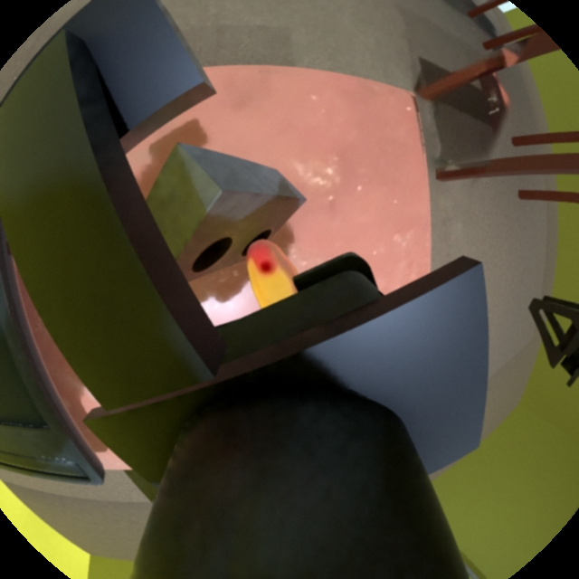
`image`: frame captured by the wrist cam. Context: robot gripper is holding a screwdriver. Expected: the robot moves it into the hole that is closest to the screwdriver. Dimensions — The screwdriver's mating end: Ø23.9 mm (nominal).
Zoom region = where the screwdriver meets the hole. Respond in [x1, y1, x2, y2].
[230, 200, 350, 320]
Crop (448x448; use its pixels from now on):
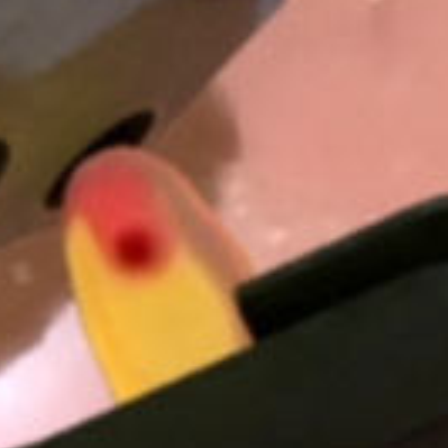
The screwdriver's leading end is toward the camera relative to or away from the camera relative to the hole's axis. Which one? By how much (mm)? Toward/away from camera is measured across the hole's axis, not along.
Hard to tell from this view: somewhere between 8.0 mm toward and 2.0 mm away. I'd look again from closer, or from another side.
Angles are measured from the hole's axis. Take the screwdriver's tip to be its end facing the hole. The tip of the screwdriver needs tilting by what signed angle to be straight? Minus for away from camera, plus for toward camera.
+9°
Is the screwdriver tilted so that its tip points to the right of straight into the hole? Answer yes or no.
yes
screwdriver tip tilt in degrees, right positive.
15
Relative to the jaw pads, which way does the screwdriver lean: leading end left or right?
left
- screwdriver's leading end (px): (100, 160)
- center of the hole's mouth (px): (100, 160)
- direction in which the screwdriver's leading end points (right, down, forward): [-0.43, -0.88, 0.18]
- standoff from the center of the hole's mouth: 1.0 mm
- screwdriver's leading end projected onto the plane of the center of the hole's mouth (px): (96, 155)
